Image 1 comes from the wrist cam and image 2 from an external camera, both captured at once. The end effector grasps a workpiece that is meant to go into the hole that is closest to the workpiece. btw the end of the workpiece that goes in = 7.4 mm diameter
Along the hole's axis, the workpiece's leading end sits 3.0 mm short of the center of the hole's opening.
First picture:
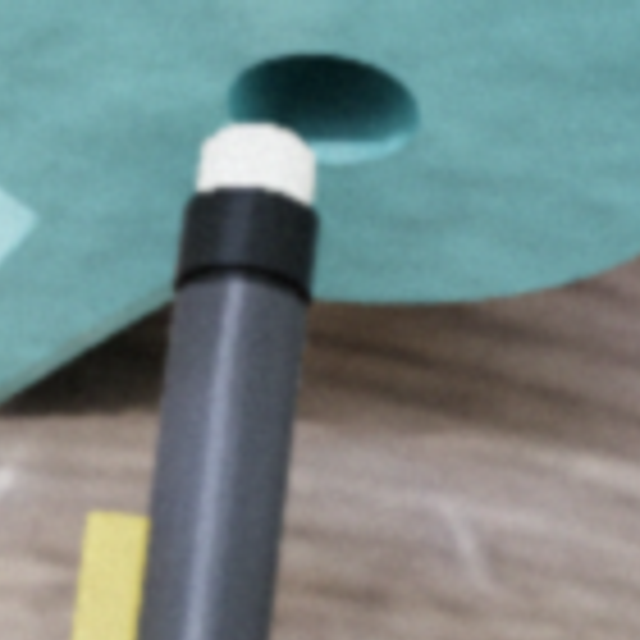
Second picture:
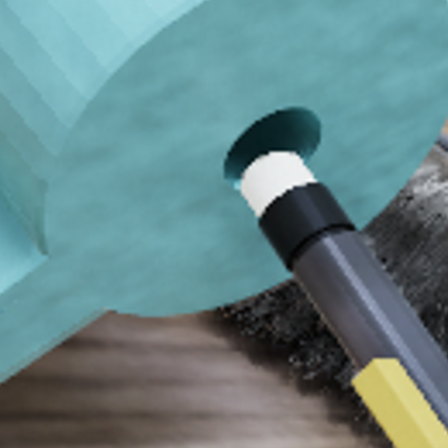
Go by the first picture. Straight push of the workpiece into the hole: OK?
Not yet. Swing the workpiece's rear end 6° toward the camera, pivoting on its leading end. Move the workpiece 0.32 cm right. Then push it straight in.
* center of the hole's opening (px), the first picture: [323, 110]
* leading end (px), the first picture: [260, 144]
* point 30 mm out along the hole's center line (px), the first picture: [269, 570]
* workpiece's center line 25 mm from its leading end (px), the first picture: [211, 544]
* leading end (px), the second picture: [266, 169]
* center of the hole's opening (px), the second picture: [273, 150]
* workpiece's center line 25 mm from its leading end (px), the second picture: [409, 374]
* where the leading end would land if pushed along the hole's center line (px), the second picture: [249, 148]
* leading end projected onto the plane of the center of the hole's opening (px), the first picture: [266, 105]
